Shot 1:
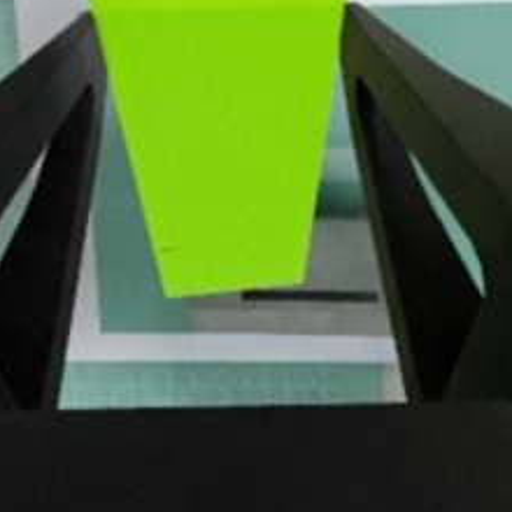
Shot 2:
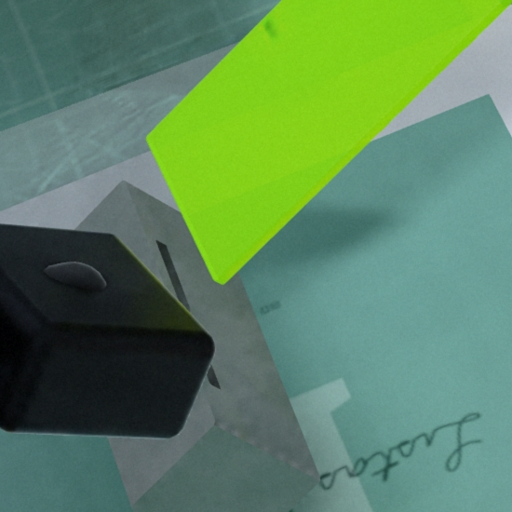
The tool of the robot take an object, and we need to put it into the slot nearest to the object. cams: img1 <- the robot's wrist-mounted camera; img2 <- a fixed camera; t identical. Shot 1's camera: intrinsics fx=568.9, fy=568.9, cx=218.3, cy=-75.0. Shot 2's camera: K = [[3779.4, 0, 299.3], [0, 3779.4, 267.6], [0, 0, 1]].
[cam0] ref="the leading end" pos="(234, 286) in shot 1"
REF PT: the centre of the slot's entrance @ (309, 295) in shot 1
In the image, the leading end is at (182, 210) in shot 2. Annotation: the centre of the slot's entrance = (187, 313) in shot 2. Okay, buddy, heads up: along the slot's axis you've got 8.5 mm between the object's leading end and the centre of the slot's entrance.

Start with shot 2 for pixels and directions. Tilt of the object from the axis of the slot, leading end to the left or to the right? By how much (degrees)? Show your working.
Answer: Leading end at (182, 210)
50 mm back along its center line: (332, 61)
If it were straight, that would be at (329, 60)
The difference has a component of 2.8 px to the right
At about 4.49 px/mm, that's 2.8 / 4.49 = 0.6 mm
Its rear end leans asin(0.6 / 50) = 1° that way, so its leading end points to the left
So: left, 1°

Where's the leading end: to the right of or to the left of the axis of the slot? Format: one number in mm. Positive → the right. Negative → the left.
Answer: -17.0

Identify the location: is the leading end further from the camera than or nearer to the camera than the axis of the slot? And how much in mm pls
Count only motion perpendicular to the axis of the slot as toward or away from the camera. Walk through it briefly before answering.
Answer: Shot 2: leading end at (182, 210), slot at (187, 313)
Shot 1: leading end at (234, 286), slot at (309, 295)
Let g be the gap along the axis, d the offset away from shot 2's camera, and s the offset to the right in shot 2
s ≈ -17.0 mm
In shot 2 it looks 15.7 mm out along the axis: 0.93 g + 0.36 d = 15.7
In shot 1 it looks -26.2 mm across the axis (right is positive): -0.94 d + 0.35 s = -26.2
Solving: g = 8.5 mm, d = 21.5 mm
So: further, 21.5 mm

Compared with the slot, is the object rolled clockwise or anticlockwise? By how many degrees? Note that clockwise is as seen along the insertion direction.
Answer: anticlockwise, 6°

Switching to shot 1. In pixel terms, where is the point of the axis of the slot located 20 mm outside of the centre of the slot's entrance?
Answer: (313, 276)

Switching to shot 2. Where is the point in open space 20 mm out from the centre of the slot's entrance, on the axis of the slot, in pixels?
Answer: (247, 253)

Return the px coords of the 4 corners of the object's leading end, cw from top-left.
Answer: (144, 138), (152, 142), (221, 285), (213, 281)

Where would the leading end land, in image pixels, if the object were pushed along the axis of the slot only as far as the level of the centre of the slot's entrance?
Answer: (157, 235)

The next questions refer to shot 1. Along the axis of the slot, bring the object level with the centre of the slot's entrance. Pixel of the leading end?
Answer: (234, 294)
